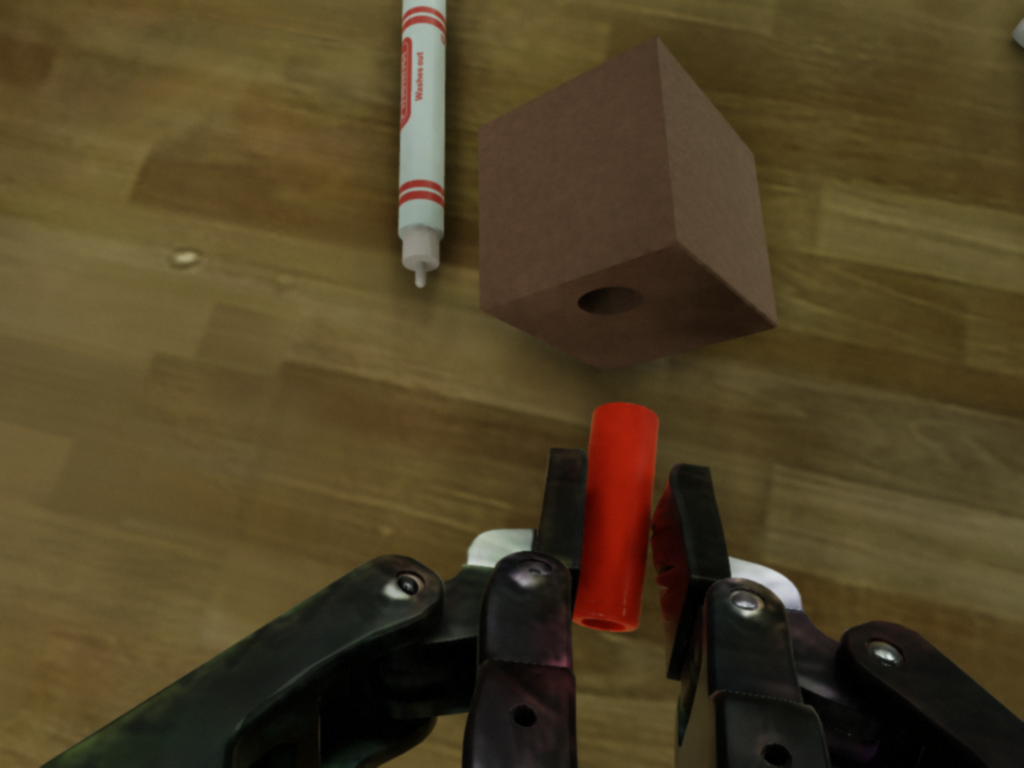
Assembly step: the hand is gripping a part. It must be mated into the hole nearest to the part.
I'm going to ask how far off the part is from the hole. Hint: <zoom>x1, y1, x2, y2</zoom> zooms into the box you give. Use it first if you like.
<zoom>430, 190, 940, 700</zoom>
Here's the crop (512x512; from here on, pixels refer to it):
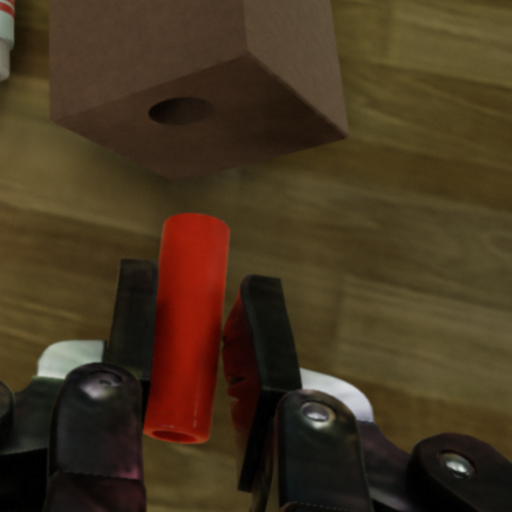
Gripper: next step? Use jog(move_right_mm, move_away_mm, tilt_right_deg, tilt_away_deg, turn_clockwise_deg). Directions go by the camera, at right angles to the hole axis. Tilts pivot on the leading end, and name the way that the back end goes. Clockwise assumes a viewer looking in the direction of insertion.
jog(-1.6, -0.3, 9, 10, 0)
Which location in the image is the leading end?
(196, 227)
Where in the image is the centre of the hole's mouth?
(181, 111)
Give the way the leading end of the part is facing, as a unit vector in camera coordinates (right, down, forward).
[0.16, -0.88, 0.45]
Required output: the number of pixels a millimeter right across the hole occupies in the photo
4.4
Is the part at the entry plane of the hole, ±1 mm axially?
No
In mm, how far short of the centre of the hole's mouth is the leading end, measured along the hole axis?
28 mm
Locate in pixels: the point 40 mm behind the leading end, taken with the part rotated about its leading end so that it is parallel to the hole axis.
(209, 417)
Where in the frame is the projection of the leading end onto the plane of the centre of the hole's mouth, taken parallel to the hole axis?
(188, 111)
